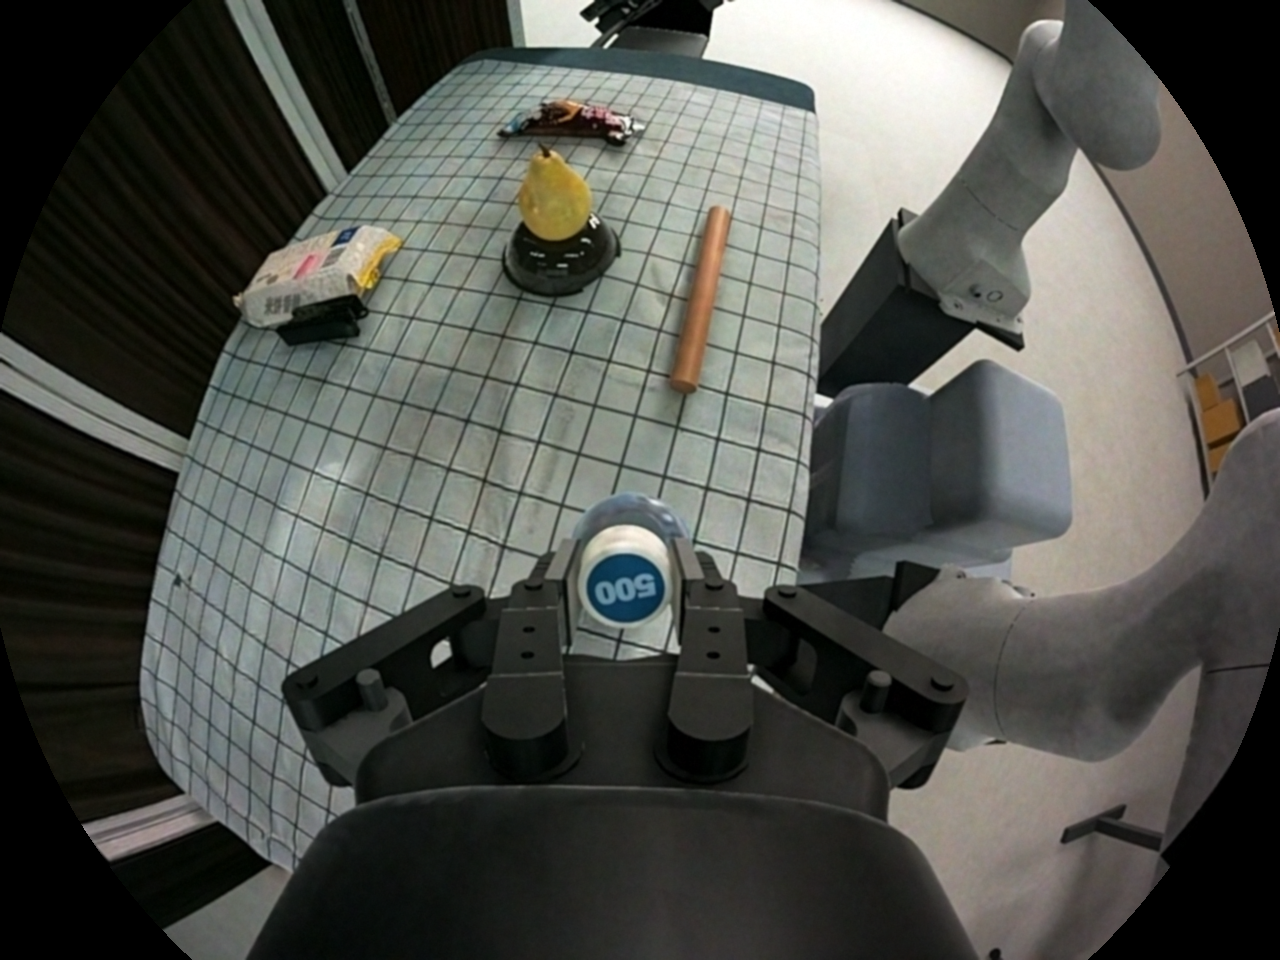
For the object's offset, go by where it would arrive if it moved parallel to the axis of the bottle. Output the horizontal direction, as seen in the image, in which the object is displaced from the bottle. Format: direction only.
left

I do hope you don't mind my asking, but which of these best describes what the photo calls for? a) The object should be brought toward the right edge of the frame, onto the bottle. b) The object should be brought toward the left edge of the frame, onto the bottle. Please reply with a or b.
a

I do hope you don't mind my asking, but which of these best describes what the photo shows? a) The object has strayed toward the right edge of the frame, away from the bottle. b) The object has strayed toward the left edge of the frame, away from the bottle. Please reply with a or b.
b

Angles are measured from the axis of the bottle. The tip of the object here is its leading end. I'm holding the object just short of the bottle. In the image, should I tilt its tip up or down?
Down

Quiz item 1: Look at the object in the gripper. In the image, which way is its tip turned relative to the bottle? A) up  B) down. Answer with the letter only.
A

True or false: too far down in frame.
True

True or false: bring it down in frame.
False

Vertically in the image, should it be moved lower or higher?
Higher
